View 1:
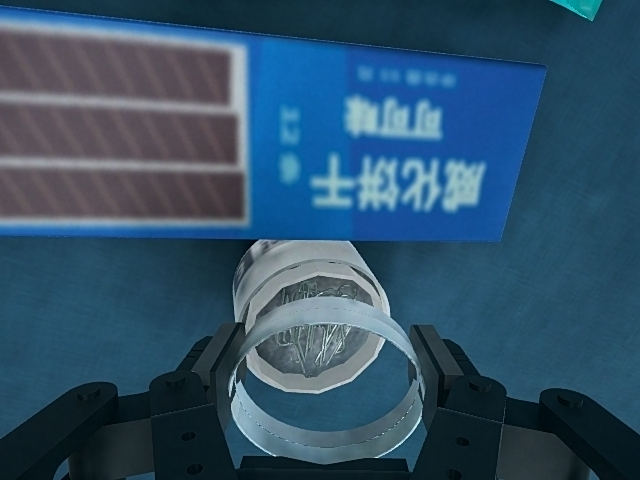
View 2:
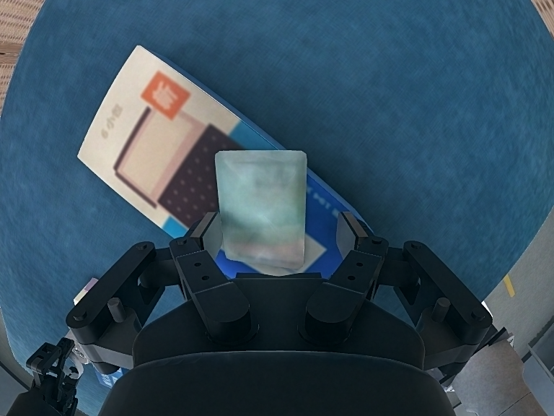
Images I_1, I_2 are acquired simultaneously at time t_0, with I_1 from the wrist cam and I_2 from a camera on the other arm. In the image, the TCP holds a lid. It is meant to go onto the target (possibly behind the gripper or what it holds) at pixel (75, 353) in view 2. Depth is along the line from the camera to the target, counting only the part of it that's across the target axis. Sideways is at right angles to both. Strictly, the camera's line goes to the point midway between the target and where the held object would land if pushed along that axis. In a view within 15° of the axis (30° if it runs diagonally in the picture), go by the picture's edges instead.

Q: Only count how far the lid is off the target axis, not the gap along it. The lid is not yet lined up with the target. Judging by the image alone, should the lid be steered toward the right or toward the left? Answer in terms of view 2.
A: Toward the right
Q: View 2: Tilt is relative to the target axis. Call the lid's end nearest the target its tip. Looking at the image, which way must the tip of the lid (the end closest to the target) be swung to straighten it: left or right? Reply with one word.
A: left
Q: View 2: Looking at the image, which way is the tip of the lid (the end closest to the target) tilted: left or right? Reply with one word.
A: right
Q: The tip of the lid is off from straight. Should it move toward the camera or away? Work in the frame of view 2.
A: toward
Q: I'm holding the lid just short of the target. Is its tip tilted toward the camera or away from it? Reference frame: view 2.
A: Away from the camera.
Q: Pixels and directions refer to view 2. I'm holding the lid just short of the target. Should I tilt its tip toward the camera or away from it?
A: Toward the camera.
